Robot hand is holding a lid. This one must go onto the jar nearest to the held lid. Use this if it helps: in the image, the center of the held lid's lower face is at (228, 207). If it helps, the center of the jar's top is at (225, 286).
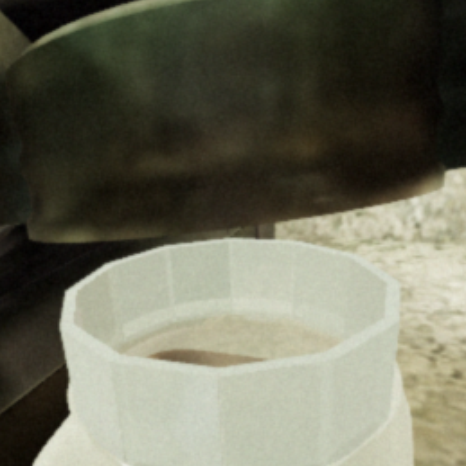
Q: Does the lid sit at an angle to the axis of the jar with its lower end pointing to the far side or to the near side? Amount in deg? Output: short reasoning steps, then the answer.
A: If it were straight, the lid would be seen about 77° from end-on
It's seen about 86° from end-on
Its top leans 86 - 77 = 9° to the far side, so its lower end points to the near side
Answer: Near side, 9 degrees
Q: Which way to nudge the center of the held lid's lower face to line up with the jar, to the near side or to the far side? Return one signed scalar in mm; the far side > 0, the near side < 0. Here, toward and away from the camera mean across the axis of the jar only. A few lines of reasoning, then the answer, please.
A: Lower end at (228, 207), jar at (225, 286)
Gap along the axis ≈ 8.9 mm
Pushed straight on, it lands at (231, 280)
Its miss has a component of 6.3 px to the far side
Scale that way ≈ 3.1 px/mm
Offset = 6.3 / 3.1 = 2.0 mm
Answer: -2.0
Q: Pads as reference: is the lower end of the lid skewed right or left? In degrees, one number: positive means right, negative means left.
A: 0
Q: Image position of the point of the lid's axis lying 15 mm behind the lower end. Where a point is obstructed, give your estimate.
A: (213, 65)
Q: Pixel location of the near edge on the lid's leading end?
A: (228, 231)
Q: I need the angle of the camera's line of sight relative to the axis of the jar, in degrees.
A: 68 degrees
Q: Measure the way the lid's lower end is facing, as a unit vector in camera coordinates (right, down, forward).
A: [0.12, 0.96, 0.25]
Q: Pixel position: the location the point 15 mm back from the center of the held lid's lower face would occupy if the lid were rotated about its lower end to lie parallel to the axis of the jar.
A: (222, 62)
